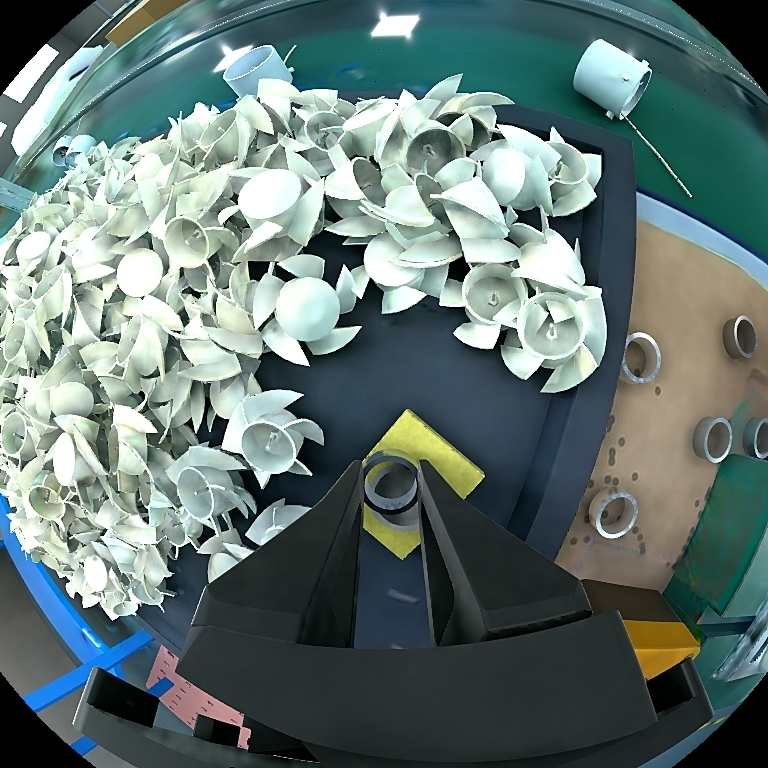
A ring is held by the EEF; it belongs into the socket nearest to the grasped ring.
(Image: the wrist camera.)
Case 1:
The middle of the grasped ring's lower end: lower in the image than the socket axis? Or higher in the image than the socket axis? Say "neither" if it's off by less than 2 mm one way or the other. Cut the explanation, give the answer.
Higher
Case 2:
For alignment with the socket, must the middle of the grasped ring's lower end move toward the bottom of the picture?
Yes
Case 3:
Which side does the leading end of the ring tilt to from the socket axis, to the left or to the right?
Left
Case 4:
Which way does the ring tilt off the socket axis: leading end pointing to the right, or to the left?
Left
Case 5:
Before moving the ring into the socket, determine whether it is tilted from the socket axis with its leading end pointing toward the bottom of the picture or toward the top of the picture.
Up
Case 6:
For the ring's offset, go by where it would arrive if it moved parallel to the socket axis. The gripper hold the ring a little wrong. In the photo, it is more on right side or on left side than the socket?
Left side
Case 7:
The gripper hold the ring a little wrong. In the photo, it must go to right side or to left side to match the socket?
Right side
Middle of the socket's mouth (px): [403, 498]
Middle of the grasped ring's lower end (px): [391, 476]
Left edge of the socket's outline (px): [373, 496]
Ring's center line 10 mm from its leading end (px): [390, 485]
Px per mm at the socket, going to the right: 2.4
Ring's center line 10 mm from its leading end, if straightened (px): [385, 483]
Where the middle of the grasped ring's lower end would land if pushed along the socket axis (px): [393, 474]
